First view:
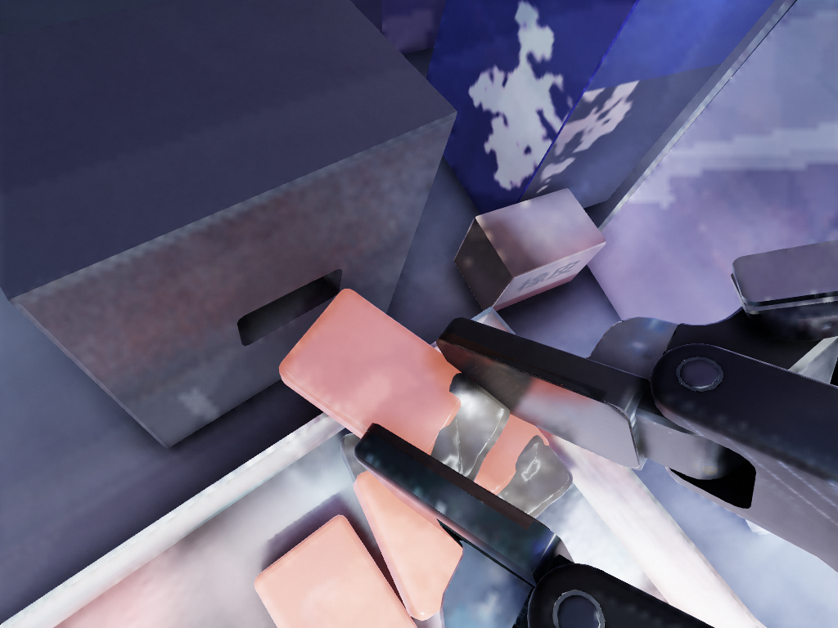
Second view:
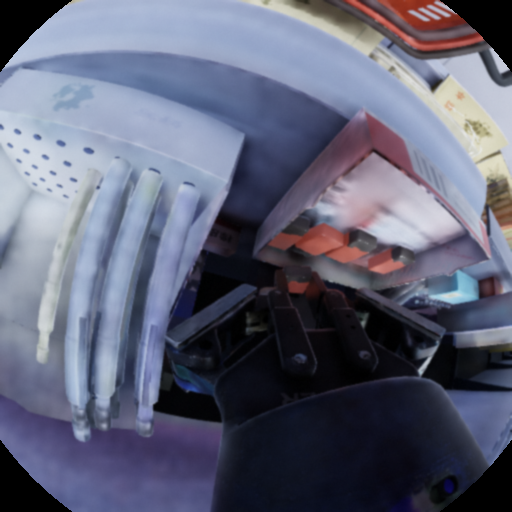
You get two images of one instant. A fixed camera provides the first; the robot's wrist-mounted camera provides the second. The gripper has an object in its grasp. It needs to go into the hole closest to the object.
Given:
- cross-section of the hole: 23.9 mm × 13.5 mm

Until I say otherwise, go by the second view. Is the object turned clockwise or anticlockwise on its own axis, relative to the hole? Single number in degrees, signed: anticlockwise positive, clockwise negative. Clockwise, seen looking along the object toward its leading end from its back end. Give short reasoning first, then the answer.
Across its leading end, its midline runs from (279, 287) to (303, 287)
Matched to the hole, that would run from (279, 285) to (303, 289)
So it's rolled about 8° anticlockwise
Final answer: 8
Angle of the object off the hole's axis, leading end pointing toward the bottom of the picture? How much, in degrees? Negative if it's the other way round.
13
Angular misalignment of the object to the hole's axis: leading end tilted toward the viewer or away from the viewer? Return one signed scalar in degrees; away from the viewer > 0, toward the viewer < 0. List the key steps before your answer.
Leading end at (291, 287)
30 mm back along its center line: (295, 277)
If it were straight, that would be at (307, 282)
The difference has a component of 8.4 px toward the viewer
At about 1.1 px/mm, that's 8.4 / 1.1 = 7.6 mm
Its back end leans asin(7.6 / 30) = 15° that way, so its leading end points away from the viewer
Final answer: 15
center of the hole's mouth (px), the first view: (292, 305)
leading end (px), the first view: (311, 331)
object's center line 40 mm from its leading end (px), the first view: (471, 445)
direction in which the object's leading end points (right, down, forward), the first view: [-0.81, -0.58, 0.02]
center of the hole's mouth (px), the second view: (288, 289)
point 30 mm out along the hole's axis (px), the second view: (303, 284)
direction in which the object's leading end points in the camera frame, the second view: [0.04, 0.40, 0.91]
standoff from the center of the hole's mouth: 6.5 mm
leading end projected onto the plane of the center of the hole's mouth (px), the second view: (288, 288)
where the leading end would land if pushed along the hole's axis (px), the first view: (294, 307)
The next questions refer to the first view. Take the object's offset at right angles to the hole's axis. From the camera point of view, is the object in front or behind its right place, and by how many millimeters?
Behind, 0.8 mm
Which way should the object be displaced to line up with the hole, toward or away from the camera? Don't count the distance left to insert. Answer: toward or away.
toward
